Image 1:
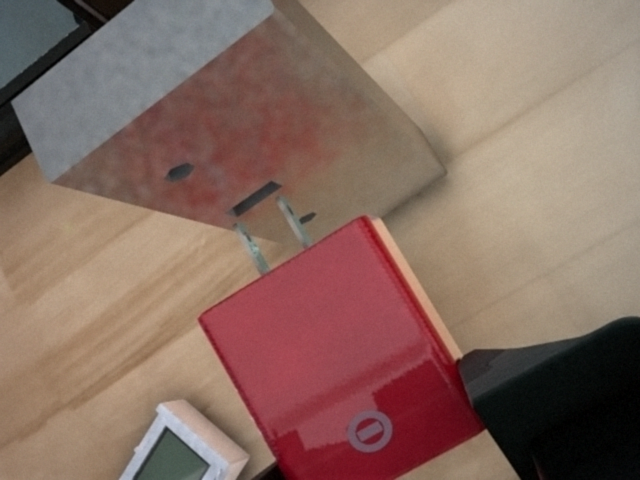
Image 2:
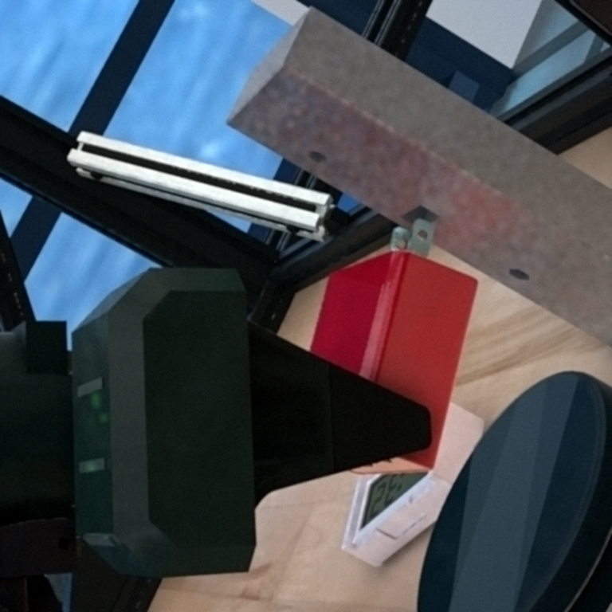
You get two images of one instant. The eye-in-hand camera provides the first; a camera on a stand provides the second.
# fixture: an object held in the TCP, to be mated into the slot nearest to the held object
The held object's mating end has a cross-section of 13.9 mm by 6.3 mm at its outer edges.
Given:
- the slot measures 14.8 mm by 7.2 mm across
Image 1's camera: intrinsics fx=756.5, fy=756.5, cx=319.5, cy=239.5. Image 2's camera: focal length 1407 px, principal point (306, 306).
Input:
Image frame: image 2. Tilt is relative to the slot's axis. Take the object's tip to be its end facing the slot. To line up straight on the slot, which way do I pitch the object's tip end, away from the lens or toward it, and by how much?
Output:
Away from the lens, 4°
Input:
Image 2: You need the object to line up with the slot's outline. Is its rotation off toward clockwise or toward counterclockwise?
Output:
It's off toward clockwise.
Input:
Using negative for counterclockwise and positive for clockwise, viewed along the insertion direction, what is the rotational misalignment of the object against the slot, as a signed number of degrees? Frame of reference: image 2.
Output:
+4°
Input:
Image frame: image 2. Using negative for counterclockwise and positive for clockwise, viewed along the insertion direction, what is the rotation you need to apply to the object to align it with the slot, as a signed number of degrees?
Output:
-4°
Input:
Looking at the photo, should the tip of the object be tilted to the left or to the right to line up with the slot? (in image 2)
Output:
To the right.
